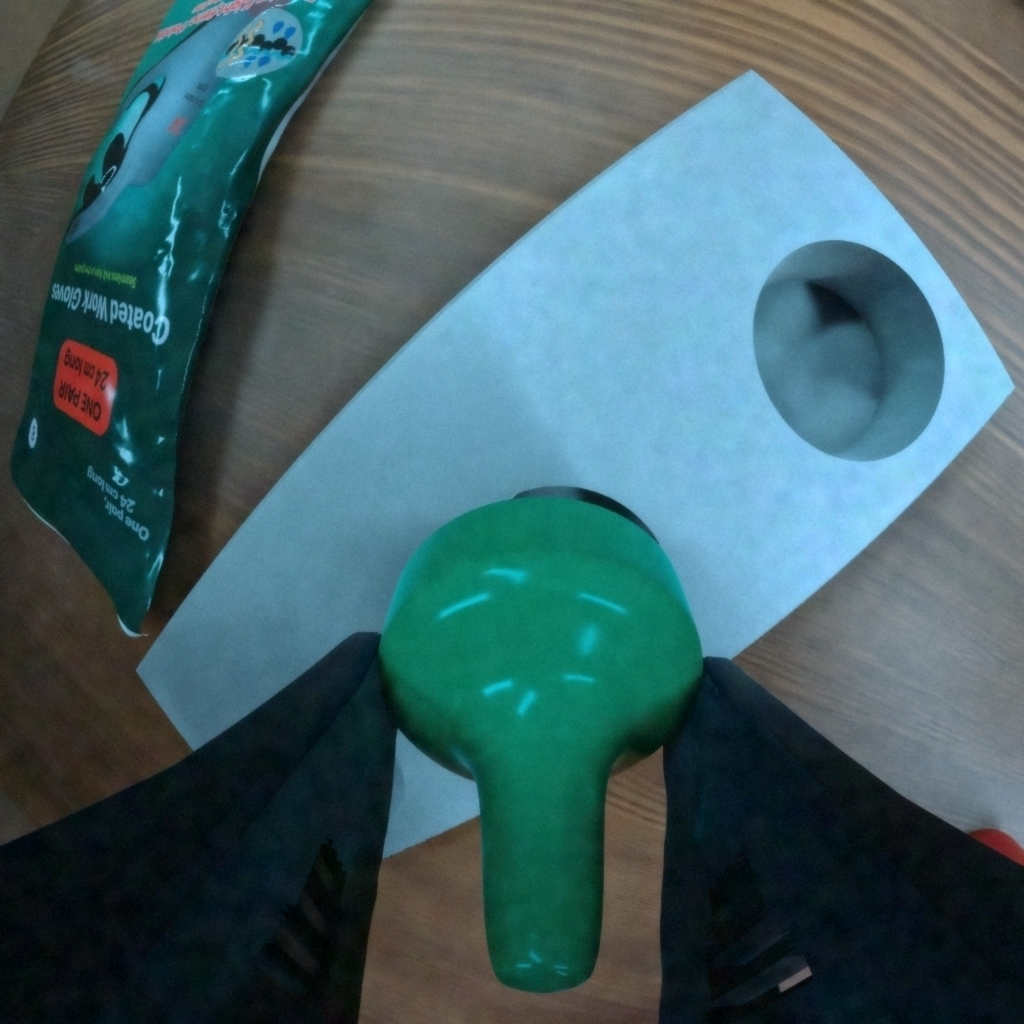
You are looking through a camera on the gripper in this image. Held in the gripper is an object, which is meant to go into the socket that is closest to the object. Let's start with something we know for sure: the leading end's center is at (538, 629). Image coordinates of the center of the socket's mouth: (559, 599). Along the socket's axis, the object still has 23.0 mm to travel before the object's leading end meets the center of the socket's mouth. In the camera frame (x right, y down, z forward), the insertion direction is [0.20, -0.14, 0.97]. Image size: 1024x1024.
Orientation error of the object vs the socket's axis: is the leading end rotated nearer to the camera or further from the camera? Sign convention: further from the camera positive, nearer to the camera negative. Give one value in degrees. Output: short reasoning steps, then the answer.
Leading end at (538, 629)
30 mm back along its center line: (541, 817)
If it were straight, that would be at (487, 746)
The difference has a component of 60.1 px further from the camera
At about 8.13 px/mm, that's 60.1 / 8.13 = 7.4 mm
Its rear end leans asin(7.4 / 30) = 14° that way, so its leading end points nearer to the camera
=> -14
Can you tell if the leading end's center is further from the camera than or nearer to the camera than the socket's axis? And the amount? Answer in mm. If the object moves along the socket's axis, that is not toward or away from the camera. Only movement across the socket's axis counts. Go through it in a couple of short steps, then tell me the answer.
Leading end at (538, 629), socket at (559, 599)
Gap along the axis ≈ 23.0 mm
Pushed straight in, it lands at (557, 584)
Its miss has a component of 13.6 px nearer to the camera
Scale that way ≈ 5.21 px/mm
Offset = 13.6 / 5.21 = 2.6 mm
=> 2.6 mm nearer
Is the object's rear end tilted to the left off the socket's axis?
no
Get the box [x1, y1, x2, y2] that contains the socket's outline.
[449, 485, 672, 699]
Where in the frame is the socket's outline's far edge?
(521, 692)
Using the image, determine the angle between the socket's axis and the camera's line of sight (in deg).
19
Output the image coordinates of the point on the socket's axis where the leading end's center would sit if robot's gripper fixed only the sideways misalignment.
(541, 648)
